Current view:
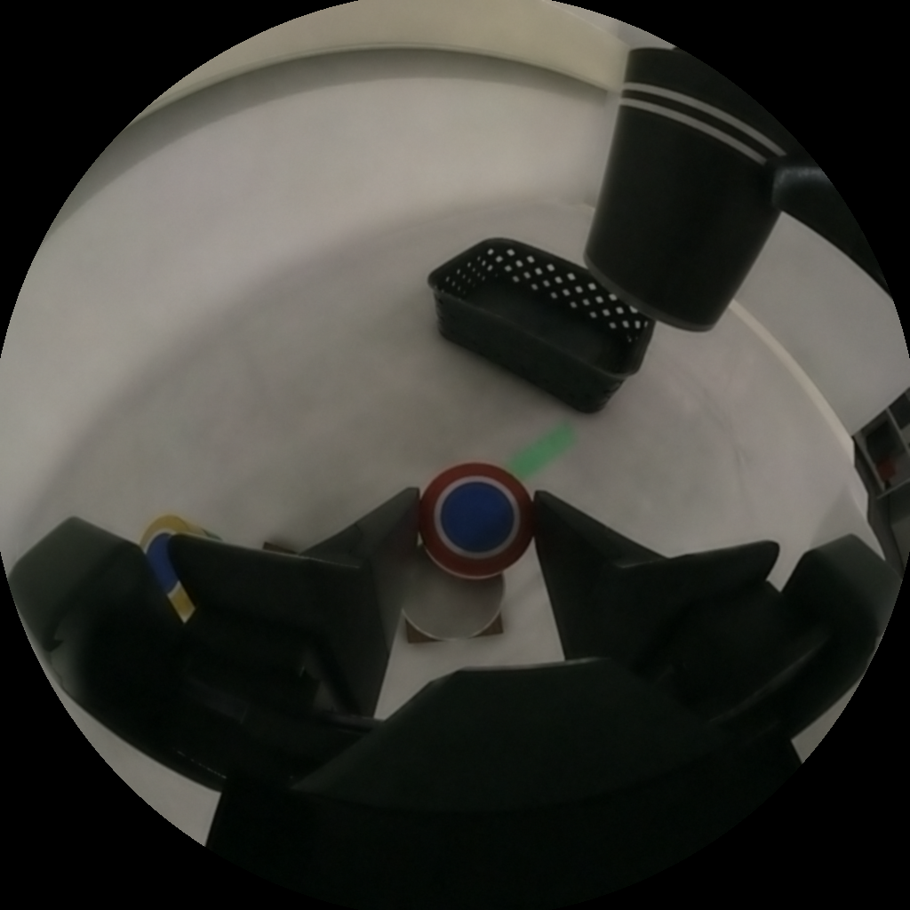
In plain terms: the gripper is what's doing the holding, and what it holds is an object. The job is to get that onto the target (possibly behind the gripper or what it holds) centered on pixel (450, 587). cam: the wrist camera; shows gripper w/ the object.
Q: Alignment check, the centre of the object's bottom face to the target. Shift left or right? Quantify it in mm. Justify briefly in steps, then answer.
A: Lower end at [474, 525], target at [450, 587]
Gap along the axis ≈ 1.6 mm
Pushed straight on, it lands at [474, 526]
Its miss has a component of 23.7 px right
Scale that way ≈ 2.72 px/mm
Offset = 23.7 / 2.72 = 8.7 mm
Answer: left, 8.7 mm
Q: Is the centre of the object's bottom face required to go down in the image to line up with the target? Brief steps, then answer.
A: Lower end at [474, 525], target at [450, 587]
Gap along the axis ≈ 1.6 mm
Pushed straight on, it lands at [474, 526]
Its miss has a component of 60.9 px up in the image
Scale that way ≈ 2.65 px/mm
Offset = 60.9 / 2.65 = 23.0 mm
Answer: yes
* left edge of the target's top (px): [395, 585]
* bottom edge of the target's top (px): [450, 641]
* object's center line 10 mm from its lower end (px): [476, 518]
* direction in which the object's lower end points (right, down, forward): [-0.02, 0.44, 0.90]
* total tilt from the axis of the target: 0°
